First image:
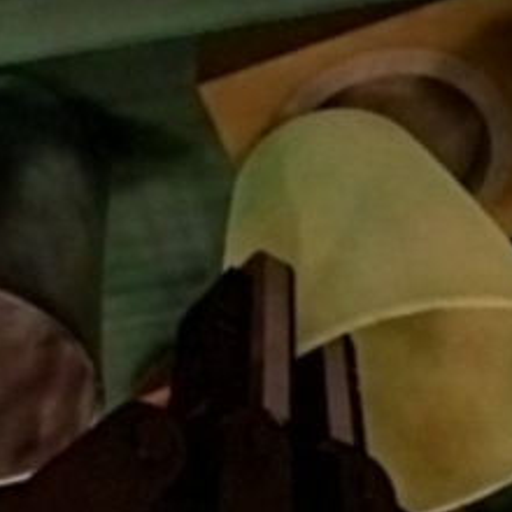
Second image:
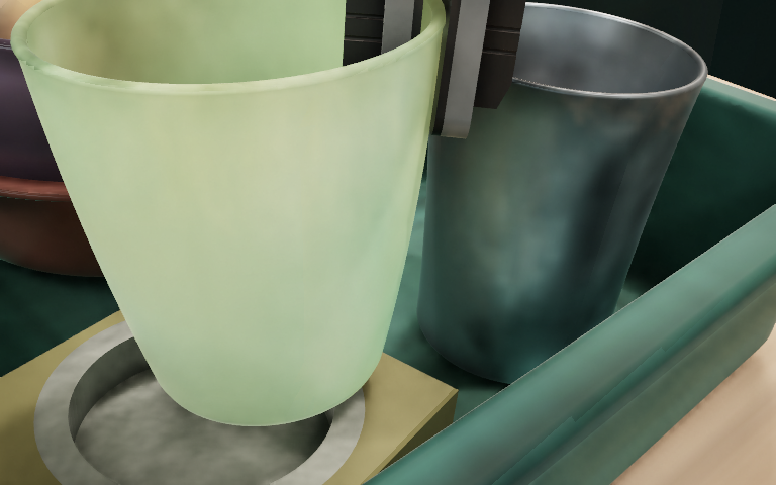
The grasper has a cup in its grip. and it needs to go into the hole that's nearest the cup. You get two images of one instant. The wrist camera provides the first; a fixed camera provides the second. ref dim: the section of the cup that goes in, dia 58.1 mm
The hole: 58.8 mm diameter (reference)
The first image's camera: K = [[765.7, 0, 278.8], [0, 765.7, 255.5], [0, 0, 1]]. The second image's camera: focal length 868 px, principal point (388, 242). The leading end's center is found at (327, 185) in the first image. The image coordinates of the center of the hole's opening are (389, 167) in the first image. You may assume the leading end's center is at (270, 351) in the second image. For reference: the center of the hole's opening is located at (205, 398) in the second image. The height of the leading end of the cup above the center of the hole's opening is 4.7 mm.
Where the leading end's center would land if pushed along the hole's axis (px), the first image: (325, 176)
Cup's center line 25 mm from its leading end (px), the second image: (261, 263)
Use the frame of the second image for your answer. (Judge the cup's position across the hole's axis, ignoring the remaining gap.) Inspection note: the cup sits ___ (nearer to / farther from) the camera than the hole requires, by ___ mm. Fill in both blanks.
Farther from, 11 mm
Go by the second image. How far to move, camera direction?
11 mm toward the camera.
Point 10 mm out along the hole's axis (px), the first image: (395, 187)
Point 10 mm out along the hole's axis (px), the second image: (205, 364)
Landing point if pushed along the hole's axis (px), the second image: (269, 367)
